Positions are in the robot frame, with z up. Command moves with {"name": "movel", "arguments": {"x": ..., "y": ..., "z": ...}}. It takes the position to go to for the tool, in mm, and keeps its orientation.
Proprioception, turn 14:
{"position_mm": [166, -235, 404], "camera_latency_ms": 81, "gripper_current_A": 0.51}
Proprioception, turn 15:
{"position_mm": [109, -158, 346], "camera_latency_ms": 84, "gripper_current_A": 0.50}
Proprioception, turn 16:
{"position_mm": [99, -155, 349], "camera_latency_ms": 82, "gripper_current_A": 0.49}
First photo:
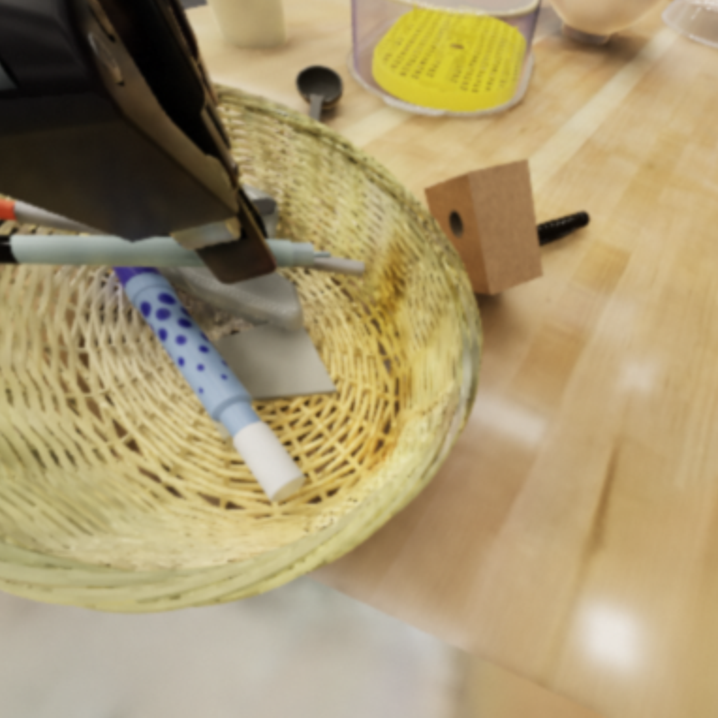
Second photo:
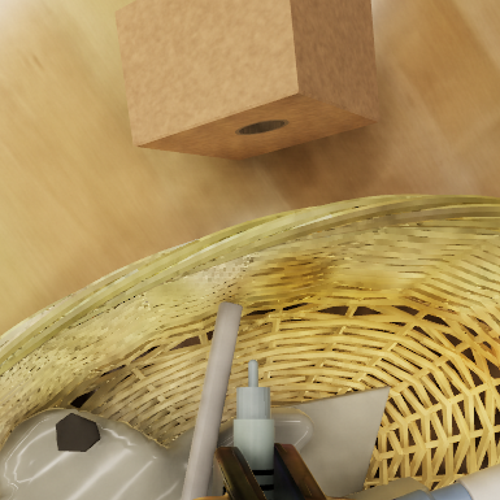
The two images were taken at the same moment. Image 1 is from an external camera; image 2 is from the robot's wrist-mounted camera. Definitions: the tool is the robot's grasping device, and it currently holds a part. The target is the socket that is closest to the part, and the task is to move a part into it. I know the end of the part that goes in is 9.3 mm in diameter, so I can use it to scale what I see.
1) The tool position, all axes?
[99, -155, 349]
